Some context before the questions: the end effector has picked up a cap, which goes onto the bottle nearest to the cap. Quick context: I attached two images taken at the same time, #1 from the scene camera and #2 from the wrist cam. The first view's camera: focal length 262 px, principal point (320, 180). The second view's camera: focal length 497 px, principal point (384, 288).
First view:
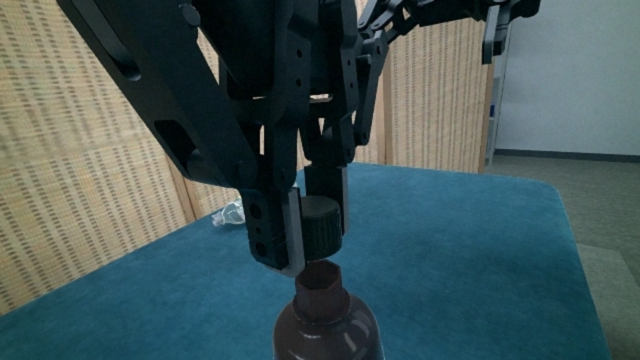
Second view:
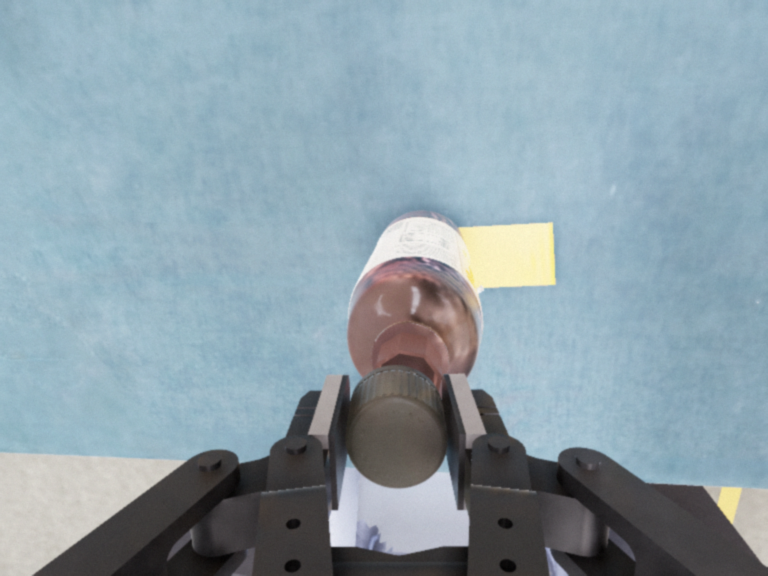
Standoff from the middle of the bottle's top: 19.7 mm
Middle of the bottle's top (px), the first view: (317, 274)
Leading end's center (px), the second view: (396, 409)
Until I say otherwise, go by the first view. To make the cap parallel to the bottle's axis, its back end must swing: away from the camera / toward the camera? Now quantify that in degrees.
Toward, 4°
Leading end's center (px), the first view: (310, 243)
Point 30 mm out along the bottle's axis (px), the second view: (401, 429)
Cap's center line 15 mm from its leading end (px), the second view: (396, 435)
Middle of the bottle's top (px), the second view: (406, 381)
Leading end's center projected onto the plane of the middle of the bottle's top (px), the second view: (400, 380)
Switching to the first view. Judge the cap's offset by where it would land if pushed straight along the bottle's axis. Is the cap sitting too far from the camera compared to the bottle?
No
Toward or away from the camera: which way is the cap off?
Toward the camera
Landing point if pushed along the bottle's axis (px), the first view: (314, 276)
